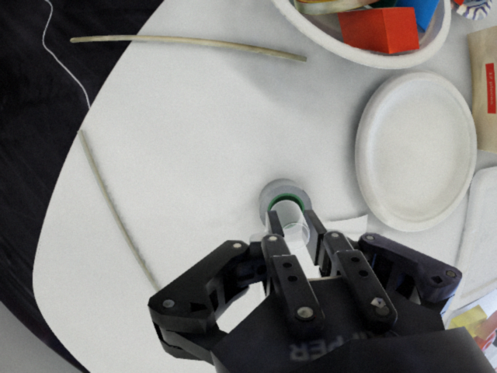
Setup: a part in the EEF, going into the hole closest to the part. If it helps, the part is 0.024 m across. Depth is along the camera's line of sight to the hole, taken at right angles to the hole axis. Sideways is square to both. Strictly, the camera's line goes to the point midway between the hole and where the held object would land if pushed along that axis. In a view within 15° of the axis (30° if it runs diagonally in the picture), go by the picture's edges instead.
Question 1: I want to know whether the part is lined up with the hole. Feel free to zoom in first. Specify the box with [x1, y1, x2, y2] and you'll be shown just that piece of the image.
[250, 180, 350, 280]
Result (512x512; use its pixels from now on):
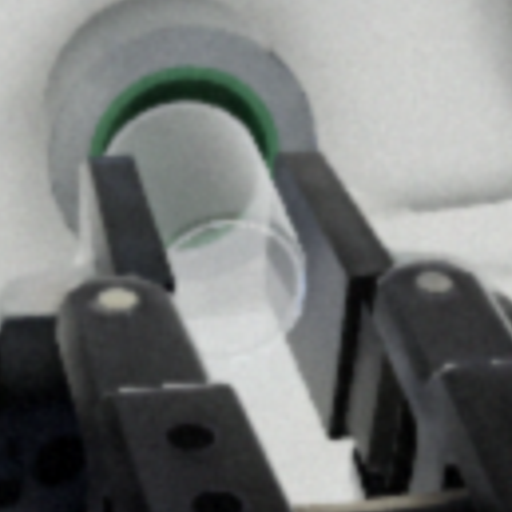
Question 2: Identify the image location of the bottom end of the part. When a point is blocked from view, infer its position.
(180, 180)
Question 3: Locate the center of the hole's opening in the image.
(185, 159)
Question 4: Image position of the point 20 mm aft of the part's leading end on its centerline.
(205, 241)
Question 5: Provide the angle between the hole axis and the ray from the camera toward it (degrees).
22
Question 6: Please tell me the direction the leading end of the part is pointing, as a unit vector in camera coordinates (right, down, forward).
[-0.03, -0.29, 0.96]
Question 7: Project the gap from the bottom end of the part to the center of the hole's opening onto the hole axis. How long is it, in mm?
7.3 mm
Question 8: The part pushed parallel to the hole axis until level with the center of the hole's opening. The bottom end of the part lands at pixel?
(174, 163)
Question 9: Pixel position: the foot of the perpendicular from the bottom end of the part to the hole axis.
(192, 177)
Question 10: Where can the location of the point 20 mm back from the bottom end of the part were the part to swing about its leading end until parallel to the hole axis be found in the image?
(201, 235)
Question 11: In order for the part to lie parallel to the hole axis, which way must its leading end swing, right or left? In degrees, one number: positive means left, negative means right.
-1
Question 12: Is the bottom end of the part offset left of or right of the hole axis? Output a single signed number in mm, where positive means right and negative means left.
-1.8
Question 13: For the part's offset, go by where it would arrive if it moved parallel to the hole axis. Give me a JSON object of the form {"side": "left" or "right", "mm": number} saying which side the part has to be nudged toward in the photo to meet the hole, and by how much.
{"side": "right", "mm": 1.8}
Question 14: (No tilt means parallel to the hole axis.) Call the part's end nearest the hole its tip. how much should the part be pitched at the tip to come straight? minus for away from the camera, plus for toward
-3°
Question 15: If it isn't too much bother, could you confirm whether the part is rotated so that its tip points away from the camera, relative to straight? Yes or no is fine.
No
